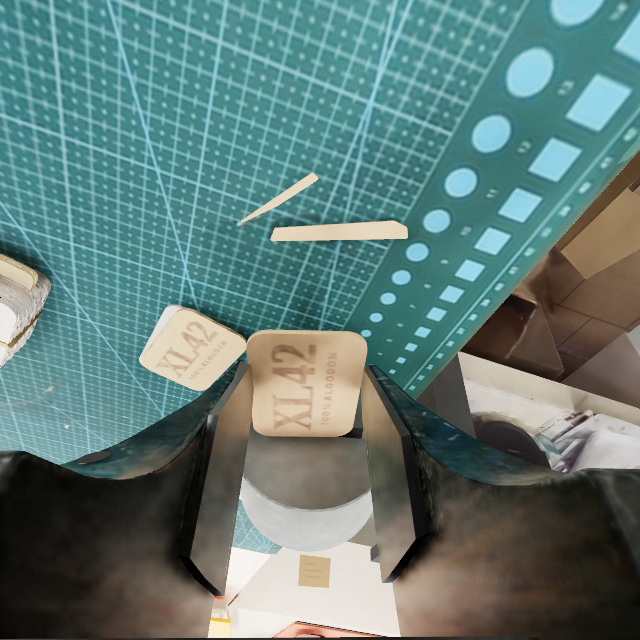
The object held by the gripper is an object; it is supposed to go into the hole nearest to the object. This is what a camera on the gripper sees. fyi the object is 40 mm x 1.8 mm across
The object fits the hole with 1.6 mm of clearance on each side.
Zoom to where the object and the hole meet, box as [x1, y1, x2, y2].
[140, 290, 350, 500]
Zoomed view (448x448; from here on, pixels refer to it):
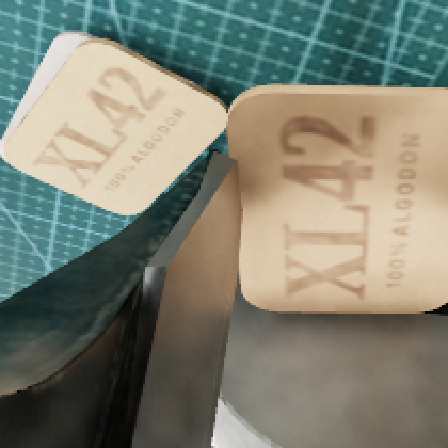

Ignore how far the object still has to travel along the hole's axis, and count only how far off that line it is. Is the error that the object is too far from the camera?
No

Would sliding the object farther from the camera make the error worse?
No

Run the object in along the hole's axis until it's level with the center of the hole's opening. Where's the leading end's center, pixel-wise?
(347, 312)

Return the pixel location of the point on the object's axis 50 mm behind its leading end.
(356, 131)

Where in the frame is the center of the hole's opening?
(368, 297)

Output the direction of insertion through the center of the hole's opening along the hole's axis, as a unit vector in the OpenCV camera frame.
[-0.05, 0.72, 0.69]

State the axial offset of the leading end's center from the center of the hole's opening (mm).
1 mm

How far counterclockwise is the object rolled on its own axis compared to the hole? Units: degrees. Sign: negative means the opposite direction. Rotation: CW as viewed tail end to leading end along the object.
5

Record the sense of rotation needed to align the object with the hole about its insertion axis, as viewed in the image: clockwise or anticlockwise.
clockwise

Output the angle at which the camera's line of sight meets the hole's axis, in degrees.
31°

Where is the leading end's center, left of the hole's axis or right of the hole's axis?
left

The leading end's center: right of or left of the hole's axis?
left

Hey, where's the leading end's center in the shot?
(347, 308)

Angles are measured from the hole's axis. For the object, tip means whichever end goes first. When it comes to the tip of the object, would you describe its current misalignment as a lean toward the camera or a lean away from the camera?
Toward

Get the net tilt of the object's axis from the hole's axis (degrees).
2°
